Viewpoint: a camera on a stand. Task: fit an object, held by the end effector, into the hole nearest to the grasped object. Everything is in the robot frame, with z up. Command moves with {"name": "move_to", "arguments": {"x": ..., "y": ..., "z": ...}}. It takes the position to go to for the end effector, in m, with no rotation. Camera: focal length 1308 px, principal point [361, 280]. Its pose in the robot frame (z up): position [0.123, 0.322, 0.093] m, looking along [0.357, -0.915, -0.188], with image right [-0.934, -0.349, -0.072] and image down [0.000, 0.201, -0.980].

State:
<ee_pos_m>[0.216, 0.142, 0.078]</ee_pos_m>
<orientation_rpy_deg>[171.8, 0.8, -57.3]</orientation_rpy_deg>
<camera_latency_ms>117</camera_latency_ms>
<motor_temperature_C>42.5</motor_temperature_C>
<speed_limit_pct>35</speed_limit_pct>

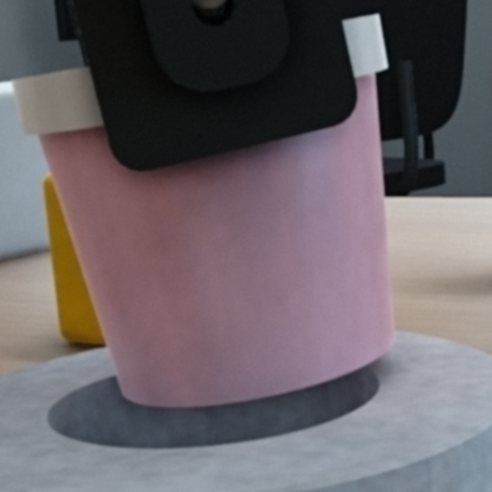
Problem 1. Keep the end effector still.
{"name": "move_to", "arguments": {"x": 0.216, "y": 0.142, "z": 0.078}}

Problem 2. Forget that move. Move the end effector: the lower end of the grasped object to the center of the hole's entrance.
{"name": "move_to", "arguments": {"x": 0.218, "y": 0.154, "z": 0.076}}
